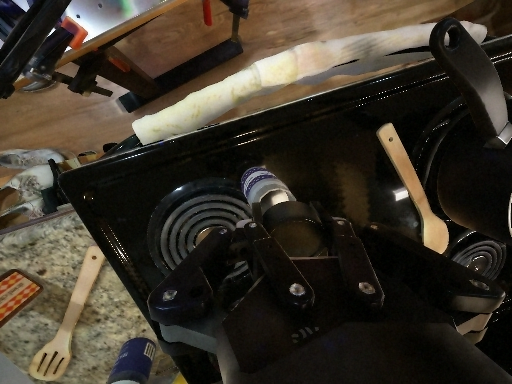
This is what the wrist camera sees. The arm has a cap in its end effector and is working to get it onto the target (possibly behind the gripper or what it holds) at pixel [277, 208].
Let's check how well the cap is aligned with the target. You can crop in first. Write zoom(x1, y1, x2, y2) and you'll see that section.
zoom(230, 170, 330, 270)
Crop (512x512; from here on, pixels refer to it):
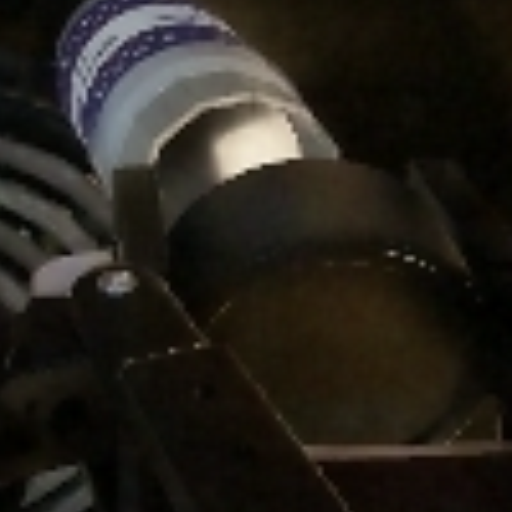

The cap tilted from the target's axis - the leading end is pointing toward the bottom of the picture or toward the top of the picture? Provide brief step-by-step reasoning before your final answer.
Leading end at [300, 279]
20 mm back along its center line: [327, 371]
If it were straight, that would be at [350, 343]
The difference has a component of 28.2 px toward the bottom of the picture
At about 6.7 px/mm, that's 28.2 / 6.7 = 4.2 mm
Its rear end leans asin(4.2 / 20) = 12° that way, so its leading end points toward the top of the picture
So: Up

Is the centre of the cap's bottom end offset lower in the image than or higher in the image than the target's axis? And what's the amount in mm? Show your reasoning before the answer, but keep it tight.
Leading end at [300, 279], target at [241, 196]
Gap along the axis ≈ 30.5 mm
Pushed straight on, it lands at [243, 206]
Its miss has a component of 9.7 px toward the bottom of the picture
Scale that way ≈ 5.2 px/mm
Offset = 9.7 / 5.2 = 1.9 mm
So: Lower, 1.9 mm

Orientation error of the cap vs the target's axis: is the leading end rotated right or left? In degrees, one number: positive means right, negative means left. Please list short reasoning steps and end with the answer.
Leading end at [300, 279]
20 mm back along its center line: [327, 371]
If it were straight, that would be at [350, 343]
The difference has a component of 19.2 px left
At about 7.14 px/mm, that's 19.2 / 7.14 = 2.7 mm
Its rear end leans asin(2.7 / 20) = 8° that way, so its leading end points right
So: 8

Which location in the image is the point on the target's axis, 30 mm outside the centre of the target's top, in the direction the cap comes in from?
[296, 266]
